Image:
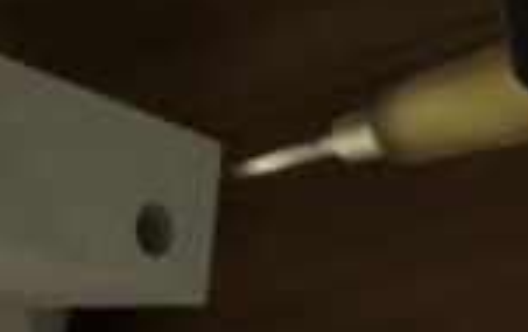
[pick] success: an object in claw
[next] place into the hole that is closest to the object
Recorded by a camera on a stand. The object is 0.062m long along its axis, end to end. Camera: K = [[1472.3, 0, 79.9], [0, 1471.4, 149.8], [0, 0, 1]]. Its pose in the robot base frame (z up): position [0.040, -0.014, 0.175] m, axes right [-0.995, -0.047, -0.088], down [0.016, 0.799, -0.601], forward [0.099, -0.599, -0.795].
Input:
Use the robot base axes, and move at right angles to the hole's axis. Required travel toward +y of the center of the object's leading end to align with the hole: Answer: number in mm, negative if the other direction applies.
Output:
1
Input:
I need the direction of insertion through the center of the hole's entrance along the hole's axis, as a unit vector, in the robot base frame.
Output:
[0.77, -0.32, -0.55]
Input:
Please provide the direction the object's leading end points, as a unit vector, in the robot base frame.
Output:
[0.65, -0.29, -0.70]
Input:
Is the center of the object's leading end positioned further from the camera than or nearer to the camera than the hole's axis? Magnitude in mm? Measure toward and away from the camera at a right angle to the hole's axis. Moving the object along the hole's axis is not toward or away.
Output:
Nearer, 5 mm
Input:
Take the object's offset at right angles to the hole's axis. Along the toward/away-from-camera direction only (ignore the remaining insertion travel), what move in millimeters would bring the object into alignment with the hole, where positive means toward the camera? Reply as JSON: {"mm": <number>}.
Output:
{"mm": -5}
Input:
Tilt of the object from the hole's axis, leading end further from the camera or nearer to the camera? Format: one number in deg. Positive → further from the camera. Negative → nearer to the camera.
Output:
9
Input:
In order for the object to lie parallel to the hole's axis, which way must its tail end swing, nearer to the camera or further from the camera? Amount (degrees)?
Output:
Further, 9°
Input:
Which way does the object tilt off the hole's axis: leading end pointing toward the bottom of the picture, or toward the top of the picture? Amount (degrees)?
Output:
Down, 7°
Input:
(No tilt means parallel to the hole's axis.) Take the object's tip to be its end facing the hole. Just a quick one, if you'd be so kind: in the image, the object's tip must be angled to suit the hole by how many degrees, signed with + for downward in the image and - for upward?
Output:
-7°
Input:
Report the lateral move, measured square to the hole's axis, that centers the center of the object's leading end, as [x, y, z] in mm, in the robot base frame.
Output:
[-3.6, 1.3, -5.7]
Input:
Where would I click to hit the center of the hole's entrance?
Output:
(154, 230)
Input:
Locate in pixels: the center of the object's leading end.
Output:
(219, 177)
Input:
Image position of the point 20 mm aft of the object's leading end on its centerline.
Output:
(378, 131)
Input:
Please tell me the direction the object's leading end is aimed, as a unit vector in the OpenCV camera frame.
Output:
[-0.57, 0.20, 0.79]
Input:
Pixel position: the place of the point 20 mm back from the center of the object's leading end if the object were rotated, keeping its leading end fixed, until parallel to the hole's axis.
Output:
(405, 159)
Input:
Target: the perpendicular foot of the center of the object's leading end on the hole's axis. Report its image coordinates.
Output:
(258, 223)
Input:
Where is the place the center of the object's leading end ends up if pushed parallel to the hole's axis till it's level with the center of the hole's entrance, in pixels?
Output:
(116, 187)
